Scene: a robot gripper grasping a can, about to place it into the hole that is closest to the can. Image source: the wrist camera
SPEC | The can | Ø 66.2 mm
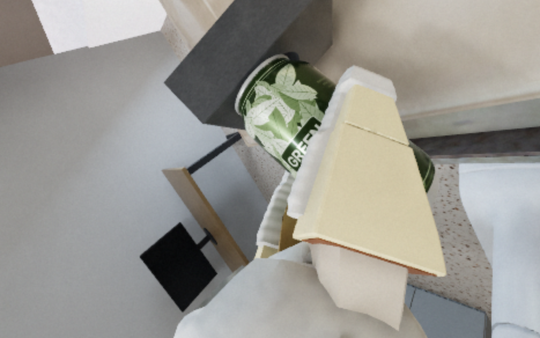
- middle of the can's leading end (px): (262, 85)
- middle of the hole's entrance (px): (271, 86)
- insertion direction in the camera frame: [-0.72, -0.65, 0.24]
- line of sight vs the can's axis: 68°
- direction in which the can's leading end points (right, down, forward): [-0.74, -0.64, 0.23]
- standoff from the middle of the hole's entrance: 2.7 mm
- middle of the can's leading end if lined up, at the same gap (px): (273, 88)
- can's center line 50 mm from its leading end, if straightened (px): (313, 130)
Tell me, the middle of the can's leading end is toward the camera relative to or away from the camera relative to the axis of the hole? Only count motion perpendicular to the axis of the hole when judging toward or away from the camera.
toward
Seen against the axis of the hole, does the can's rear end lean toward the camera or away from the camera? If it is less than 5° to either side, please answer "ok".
ok
